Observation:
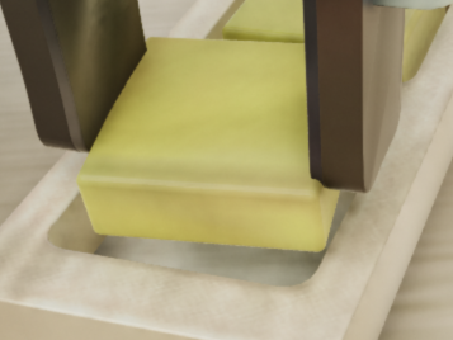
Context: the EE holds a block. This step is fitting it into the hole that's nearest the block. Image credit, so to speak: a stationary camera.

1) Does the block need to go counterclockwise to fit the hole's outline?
No
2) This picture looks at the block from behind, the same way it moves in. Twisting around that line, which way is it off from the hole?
Counterclockwise.
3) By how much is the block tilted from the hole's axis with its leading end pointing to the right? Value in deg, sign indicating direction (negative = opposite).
2
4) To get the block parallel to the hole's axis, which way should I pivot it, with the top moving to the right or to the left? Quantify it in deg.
Right, 2°
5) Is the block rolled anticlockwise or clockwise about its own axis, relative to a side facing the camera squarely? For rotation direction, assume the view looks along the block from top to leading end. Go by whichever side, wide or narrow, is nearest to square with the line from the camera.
Clockwise
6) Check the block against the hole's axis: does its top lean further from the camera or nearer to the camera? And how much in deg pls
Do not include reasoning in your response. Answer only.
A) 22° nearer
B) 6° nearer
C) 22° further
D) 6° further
B
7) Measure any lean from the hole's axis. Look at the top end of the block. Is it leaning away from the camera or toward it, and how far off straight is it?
Toward the camera, 6 degrees
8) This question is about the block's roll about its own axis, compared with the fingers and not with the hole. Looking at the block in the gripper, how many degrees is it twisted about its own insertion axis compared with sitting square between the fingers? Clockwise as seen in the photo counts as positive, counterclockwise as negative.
-6°
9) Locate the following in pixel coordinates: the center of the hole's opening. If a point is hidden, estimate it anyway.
[223, 180]
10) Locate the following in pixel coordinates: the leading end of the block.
[235, 166]
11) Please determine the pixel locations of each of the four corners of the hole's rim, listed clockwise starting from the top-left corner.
[158, 94], [390, 124], [307, 291], [35, 243]
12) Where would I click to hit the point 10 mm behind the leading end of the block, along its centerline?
[224, 112]
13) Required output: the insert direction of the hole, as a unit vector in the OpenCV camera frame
[0.05, 0.75, 0.65]
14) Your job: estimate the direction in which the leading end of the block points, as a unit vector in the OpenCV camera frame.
[0.07, 0.67, 0.74]
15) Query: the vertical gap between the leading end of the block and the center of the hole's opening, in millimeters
2.4 mm
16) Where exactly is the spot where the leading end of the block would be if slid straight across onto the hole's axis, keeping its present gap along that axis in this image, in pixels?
[221, 167]
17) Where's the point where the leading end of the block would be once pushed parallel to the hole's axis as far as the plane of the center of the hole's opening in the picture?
[237, 179]
